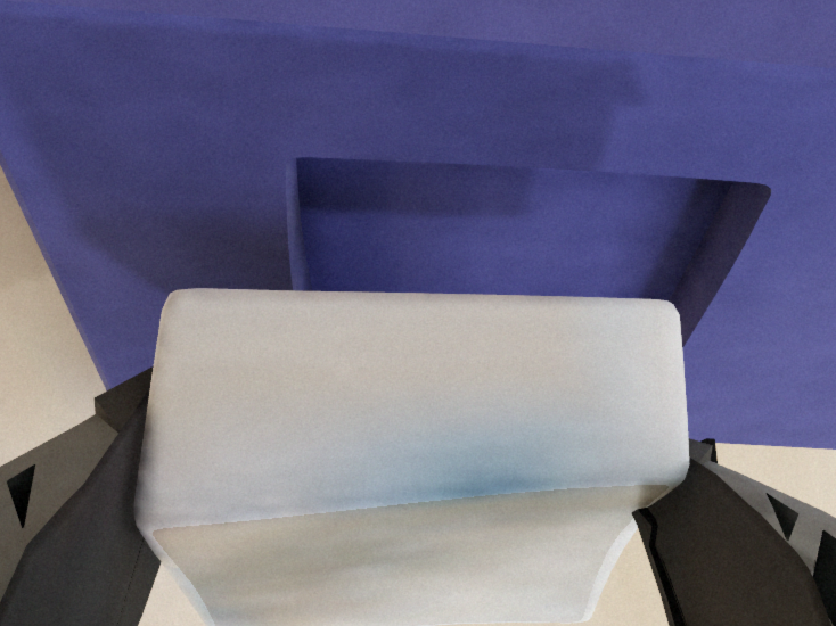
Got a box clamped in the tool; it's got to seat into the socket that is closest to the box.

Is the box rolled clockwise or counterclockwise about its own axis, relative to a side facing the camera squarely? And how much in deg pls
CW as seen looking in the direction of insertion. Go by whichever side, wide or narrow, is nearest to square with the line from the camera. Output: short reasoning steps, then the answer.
Across its leading end, its midline runs from (200, 398) to (635, 411)
Square to the camera, that would run from (200, 398) to (635, 412)
So it's rolled about 1° counterclockwise
So: counterclockwise, 1°
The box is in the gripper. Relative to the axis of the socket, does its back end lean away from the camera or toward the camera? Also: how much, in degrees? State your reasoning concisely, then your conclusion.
If it were straight, the box would be seen about 69° from end-on
It's seen about 68° from end-on
Its back end leans 69 - 68 = 1° toward the camera, so its leading end points away from the camera
So: toward, 1°
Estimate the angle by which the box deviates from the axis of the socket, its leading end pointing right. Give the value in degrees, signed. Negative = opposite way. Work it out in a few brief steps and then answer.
Leading end at (420, 405)
20 mm back along its center line: (414, 570)
If it were straight, that would be at (411, 571)
The difference has a component of 3.6 px right
At about 8.99 px/mm, that's 3.6 / 8.99 = 0.4 mm
Its back end leans asin(0.4 / 20) = 1° that way, so its leading end points left
So: -1
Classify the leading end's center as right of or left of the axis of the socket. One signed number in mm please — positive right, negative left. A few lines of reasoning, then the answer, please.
Leading end at (420, 405), socket at (504, 299)
Gap along the axis ≈ 18.4 mm
Pushed straight in, it lands at (428, 266)
Its miss has a component of 77.0 px left
Scale that way ≈ 7.97 px/mm
Offset = 77.0 / 7.97 = 9.7 mm
So: -9.7
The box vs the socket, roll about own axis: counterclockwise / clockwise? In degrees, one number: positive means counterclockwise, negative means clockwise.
1
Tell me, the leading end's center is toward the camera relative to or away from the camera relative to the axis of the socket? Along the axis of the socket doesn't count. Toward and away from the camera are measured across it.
toward
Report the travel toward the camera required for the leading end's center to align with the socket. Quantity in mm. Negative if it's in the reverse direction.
-8.2
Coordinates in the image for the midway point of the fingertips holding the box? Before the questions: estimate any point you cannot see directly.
(413, 417)
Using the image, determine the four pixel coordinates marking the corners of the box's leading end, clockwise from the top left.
(155, 273), (680, 293), (602, 495), (232, 486)
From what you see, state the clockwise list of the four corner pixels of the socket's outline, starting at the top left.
(275, 147), (776, 184), (663, 404), (304, 383)
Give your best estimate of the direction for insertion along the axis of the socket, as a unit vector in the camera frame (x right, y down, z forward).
[0.02, -0.92, 0.40]
